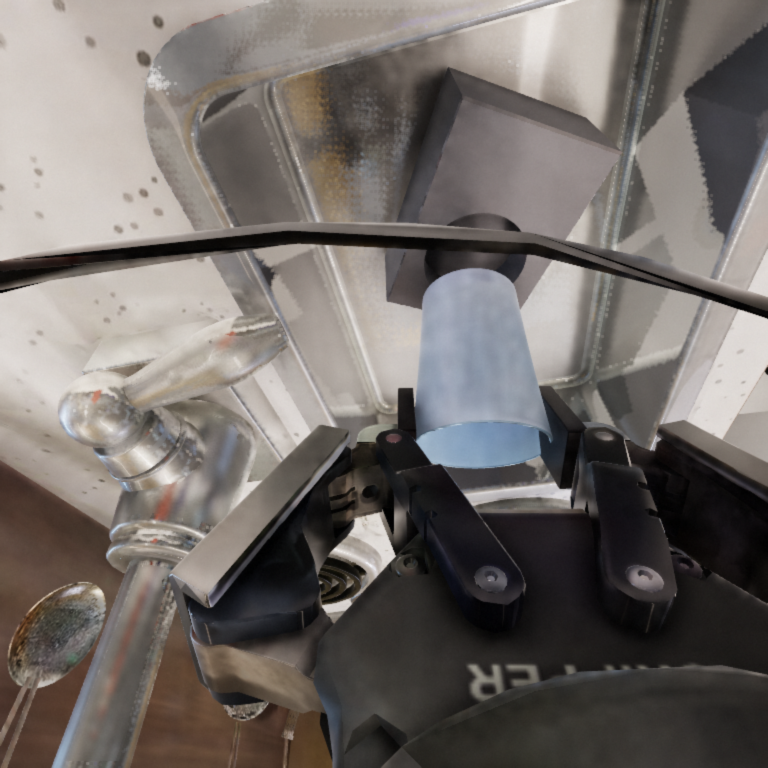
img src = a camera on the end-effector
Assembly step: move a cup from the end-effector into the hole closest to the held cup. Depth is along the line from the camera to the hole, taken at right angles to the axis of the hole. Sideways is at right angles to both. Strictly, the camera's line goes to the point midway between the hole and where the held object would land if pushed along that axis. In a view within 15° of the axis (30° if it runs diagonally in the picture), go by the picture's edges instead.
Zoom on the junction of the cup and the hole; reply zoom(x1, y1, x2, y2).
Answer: zoom(300, 160, 670, 530)
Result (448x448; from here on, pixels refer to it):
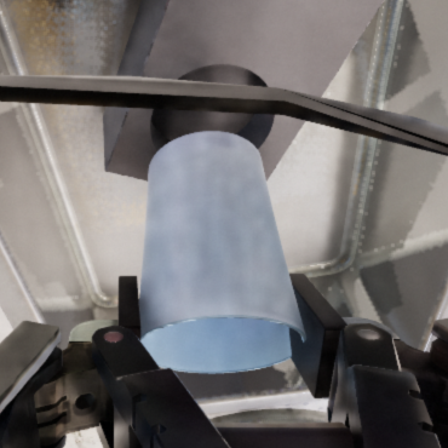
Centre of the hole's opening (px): [211, 123]
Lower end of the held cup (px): [203, 167]
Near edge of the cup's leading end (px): [191, 131]
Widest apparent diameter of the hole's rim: 128 px
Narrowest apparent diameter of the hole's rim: 104 px
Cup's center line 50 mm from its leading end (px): [214, 297]
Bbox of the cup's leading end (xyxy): [148, 129, 261, 199]
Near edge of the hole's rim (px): [197, 68]
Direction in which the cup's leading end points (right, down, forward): [0.03, -0.88, 0.47]
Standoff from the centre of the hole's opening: 0.0112 m
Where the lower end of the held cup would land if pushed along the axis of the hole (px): [199, 149]
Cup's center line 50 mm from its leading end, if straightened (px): [230, 272]
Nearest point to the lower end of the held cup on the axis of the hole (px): [217, 141]

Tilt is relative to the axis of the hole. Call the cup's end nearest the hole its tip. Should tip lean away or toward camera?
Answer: away

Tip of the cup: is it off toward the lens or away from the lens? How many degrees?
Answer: Toward the lens, 13°

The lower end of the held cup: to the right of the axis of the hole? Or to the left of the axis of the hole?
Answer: Left

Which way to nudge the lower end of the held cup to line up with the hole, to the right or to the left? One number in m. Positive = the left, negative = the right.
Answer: -0.0065

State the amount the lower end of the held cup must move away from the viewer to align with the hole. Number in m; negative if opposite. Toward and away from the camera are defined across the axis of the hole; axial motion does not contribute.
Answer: -0.0089

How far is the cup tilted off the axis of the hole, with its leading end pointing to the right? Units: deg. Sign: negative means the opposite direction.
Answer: 8

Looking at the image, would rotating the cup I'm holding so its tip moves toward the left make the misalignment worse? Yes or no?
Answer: No
